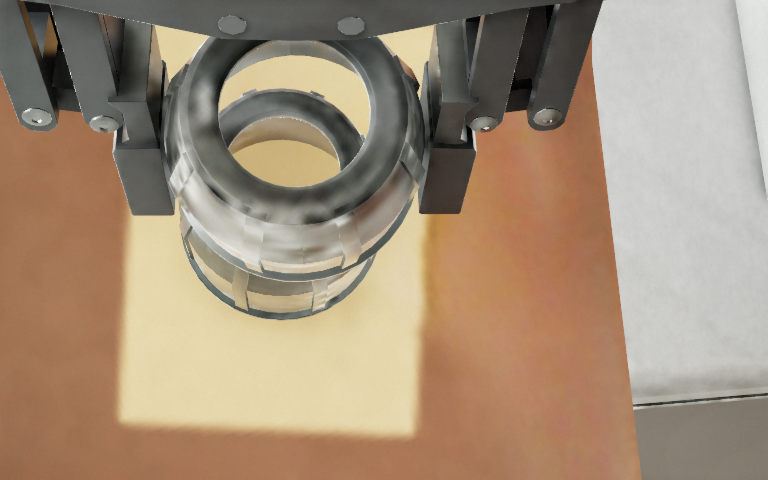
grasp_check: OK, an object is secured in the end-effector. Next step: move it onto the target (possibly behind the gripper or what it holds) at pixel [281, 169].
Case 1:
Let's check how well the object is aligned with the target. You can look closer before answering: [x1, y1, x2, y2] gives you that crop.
[70, 0, 490, 420]
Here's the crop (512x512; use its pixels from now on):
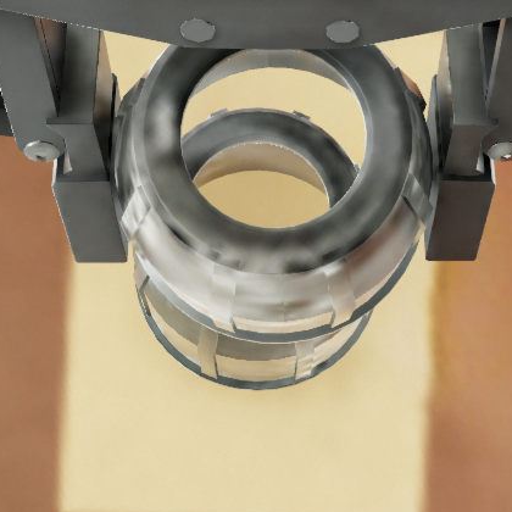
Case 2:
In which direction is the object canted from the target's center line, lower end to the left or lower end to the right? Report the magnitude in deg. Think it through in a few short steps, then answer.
Lower end at [276, 193]
30 mm back along its center line: [274, 158]
If it were straight, that would be at [279, 132]
The difference has a component of 3.7 px to the left
At about 7.45 px/mm, that's 3.7 / 7.45 = 0.5 mm
Its tail end leans asin(0.5 / 30) = 1° that way, so its lower end points to the right
So: 1° right
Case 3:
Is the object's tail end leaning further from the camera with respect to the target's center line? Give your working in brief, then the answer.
Lower end at [276, 193]
30 mm back along its center line: [274, 158]
If it were straight, that would be at [279, 132]
The difference has a component of 25.2 px nearer to the camera
At about 7.1 px/mm, that's 25.2 / 7.1 = 3.5 mm
Its tail end leans asin(3.5 / 30) = 7° that way, so its lower end points further from the camera
So: no
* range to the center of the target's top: 22.8 cm
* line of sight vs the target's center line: 15°
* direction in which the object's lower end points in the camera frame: [-0.07, 0.09, 0.99]
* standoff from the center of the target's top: 7.3 mm
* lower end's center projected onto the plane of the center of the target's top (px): [275, 206]
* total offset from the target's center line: 2.8 mm
